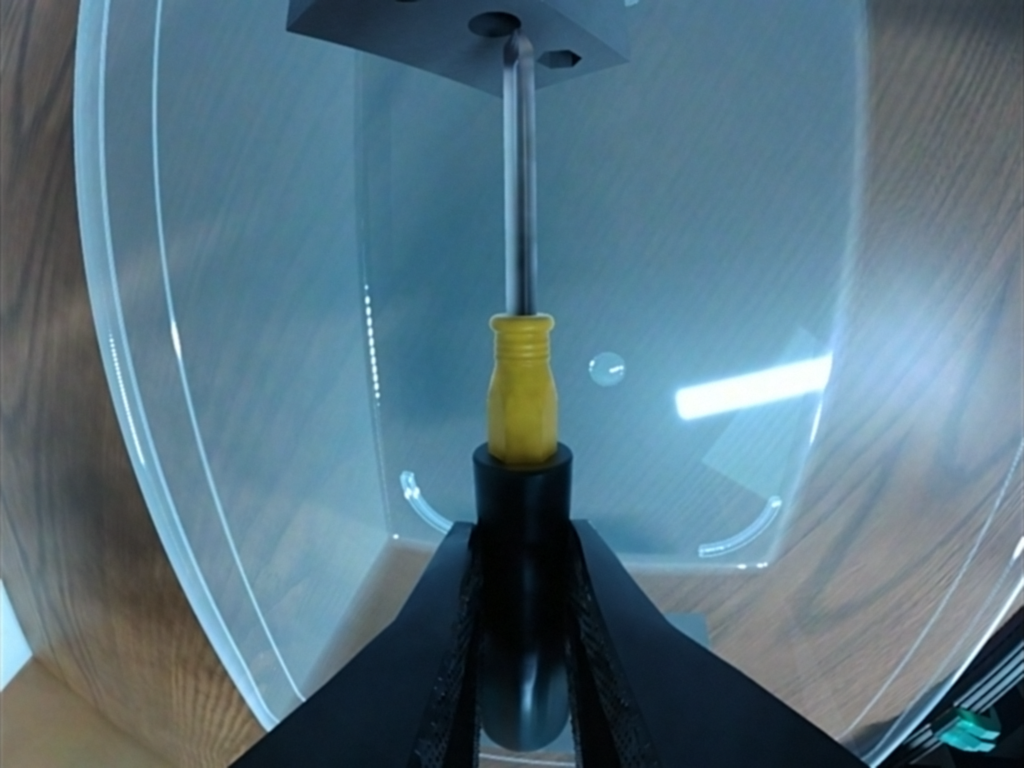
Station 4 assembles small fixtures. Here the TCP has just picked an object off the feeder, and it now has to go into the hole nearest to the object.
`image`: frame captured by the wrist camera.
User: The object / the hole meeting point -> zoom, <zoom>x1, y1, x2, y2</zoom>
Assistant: <zoom>350, 0, 630, 280</zoom>
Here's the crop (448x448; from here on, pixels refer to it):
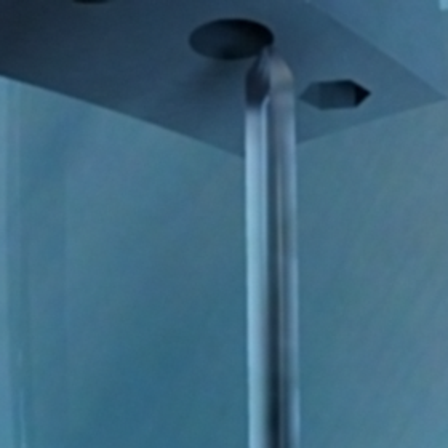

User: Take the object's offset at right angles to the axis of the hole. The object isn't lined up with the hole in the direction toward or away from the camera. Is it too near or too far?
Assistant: Too near

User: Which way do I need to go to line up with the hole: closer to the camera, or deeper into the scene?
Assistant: Deeper into the scene.

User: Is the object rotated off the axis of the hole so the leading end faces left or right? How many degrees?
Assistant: Right, 1°

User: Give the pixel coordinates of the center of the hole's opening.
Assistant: (231, 40)

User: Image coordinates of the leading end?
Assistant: (268, 46)

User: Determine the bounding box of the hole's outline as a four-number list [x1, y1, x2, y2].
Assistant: [188, 18, 274, 60]

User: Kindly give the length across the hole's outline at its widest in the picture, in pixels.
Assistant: 86 px

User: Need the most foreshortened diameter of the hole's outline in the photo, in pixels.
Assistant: 41 px

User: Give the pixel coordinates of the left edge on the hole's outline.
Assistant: (188, 42)

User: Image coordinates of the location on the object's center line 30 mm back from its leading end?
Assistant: (273, 321)

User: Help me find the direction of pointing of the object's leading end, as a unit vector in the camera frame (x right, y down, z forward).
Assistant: [-0.01, -0.97, -0.23]

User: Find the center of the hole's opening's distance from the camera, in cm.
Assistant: 9.5 cm

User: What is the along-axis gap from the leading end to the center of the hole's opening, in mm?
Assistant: 3.0 mm

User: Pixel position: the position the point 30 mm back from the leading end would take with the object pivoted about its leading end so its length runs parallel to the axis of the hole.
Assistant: (278, 316)

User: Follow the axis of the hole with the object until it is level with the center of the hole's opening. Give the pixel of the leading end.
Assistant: (267, 23)
